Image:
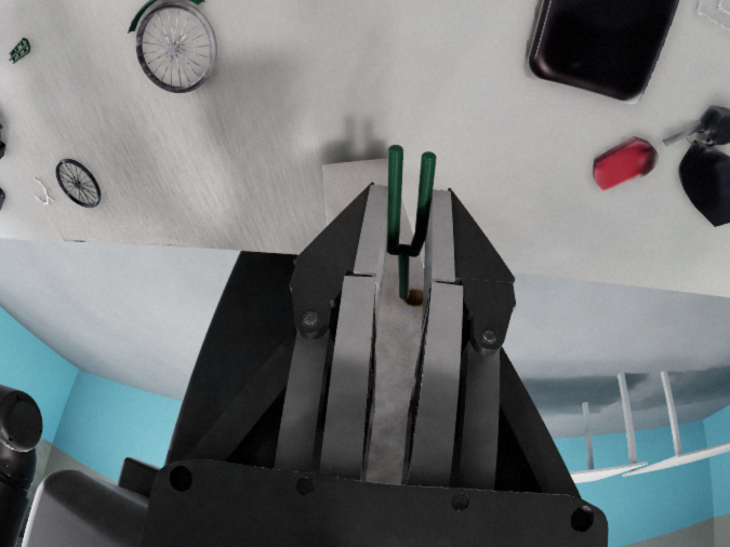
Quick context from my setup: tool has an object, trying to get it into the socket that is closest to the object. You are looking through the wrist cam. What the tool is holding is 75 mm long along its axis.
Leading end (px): (403, 296)

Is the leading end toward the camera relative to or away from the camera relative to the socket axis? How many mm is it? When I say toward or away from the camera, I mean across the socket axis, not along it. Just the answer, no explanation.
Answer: Toward, 2.8 mm
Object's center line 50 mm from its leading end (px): (409, 211)
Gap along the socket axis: 4.2 mm

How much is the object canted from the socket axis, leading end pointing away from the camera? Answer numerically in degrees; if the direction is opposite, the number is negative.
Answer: 0

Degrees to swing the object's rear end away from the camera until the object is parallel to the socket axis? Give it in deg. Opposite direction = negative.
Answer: 0
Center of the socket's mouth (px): (414, 297)
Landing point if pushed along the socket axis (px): (403, 301)
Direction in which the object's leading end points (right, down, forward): [0.03, 0.61, 0.80]
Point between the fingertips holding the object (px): (408, 219)
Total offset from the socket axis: 5.6 mm
